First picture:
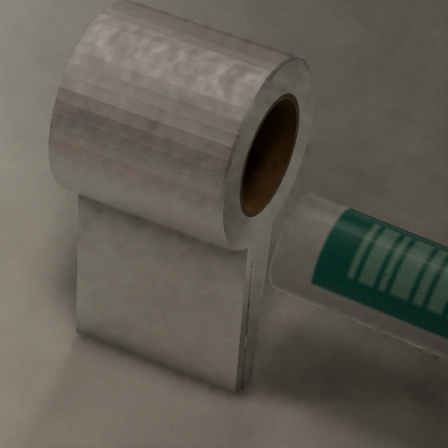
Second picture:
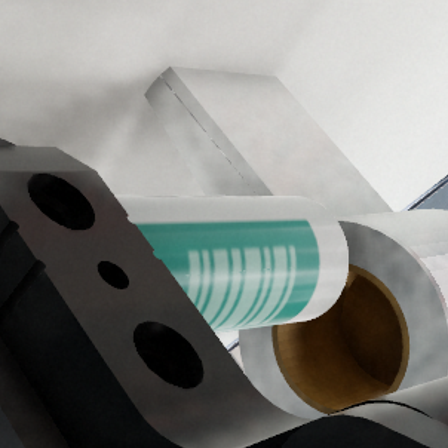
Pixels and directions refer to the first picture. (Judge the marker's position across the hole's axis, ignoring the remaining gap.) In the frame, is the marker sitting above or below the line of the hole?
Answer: Below
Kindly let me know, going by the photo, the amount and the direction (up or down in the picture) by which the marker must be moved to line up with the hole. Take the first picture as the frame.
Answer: Up, 12 mm
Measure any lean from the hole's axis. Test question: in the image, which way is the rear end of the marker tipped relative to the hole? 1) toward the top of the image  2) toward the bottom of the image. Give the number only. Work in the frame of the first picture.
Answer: 2
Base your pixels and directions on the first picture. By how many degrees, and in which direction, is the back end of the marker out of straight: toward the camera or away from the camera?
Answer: 3.4°, away from the camera
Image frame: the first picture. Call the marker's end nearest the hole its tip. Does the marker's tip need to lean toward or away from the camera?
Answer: It needs to lean away from the camera.
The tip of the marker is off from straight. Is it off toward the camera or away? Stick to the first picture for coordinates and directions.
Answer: toward
